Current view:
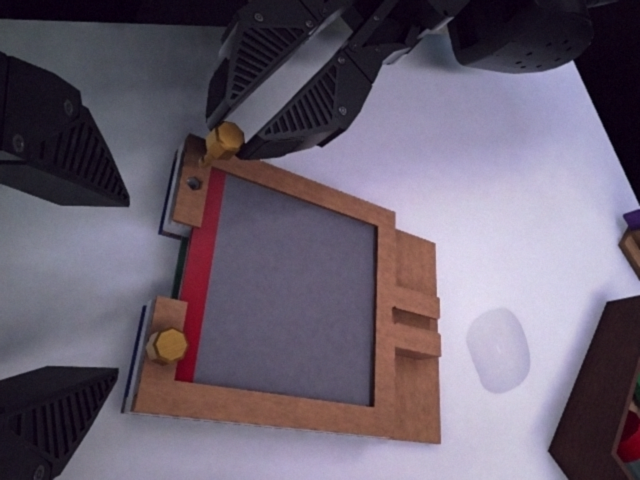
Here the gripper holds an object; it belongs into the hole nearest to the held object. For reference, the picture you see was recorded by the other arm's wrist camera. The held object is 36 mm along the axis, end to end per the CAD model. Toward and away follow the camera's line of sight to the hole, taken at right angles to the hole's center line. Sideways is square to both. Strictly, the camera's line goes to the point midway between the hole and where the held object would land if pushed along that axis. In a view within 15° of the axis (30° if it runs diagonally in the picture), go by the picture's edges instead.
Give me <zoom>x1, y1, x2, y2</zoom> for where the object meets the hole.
<zoom>160, 130, 260, 230</zoom>
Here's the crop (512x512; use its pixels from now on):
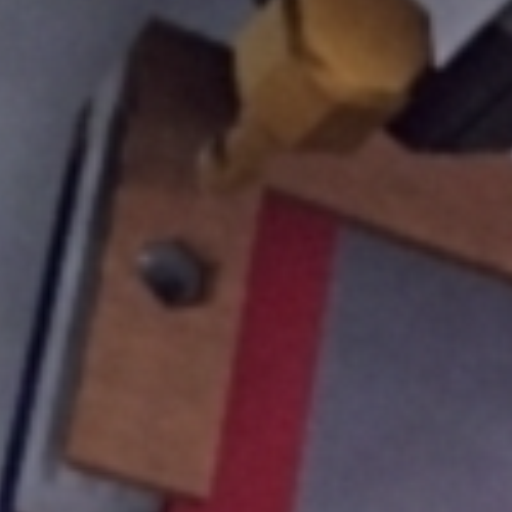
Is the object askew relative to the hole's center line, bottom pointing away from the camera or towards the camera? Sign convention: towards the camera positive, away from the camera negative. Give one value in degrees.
+1
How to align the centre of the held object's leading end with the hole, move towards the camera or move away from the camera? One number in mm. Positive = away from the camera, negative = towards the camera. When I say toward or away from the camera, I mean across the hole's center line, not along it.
-5.9
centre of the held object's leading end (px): (210, 187)
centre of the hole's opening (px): (176, 267)
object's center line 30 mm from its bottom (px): (335, 56)
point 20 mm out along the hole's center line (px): (249, 187)
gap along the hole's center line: 6.5 mm
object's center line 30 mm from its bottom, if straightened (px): (328, 55)
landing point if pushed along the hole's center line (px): (187, 213)
